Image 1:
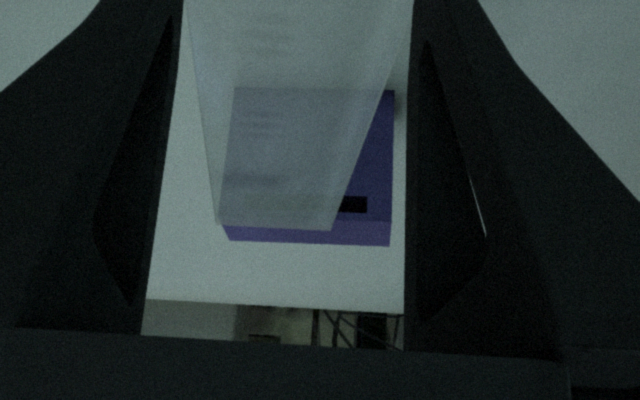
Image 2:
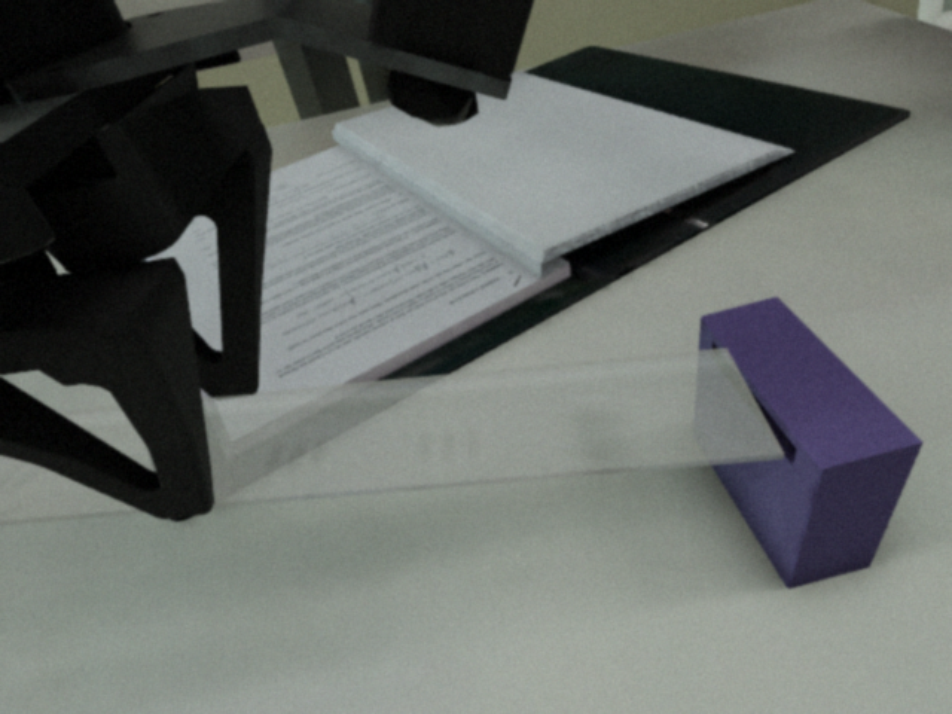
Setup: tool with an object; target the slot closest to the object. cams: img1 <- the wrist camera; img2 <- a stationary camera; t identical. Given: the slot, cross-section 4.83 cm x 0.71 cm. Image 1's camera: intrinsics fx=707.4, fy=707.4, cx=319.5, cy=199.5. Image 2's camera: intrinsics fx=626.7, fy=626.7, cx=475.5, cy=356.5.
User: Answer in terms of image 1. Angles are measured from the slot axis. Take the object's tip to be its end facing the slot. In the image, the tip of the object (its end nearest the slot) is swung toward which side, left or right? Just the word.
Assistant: left

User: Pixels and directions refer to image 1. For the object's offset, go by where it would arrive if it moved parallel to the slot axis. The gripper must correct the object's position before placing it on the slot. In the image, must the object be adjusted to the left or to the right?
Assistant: To the right

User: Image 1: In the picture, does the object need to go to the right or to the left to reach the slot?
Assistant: It needs to go to the right.

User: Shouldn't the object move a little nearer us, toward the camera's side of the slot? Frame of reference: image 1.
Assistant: No

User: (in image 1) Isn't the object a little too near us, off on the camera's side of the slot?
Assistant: Yes

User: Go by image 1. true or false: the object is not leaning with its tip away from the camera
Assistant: false

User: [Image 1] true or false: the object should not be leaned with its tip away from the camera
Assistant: true

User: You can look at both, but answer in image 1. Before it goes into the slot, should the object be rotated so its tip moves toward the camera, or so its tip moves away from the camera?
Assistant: It should be rotated so its tip moves toward the camera.

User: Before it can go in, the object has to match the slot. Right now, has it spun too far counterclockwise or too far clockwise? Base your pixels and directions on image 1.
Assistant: counterclockwise

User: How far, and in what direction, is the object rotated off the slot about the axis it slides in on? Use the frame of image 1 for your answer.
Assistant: 2 degrees counterclockwise
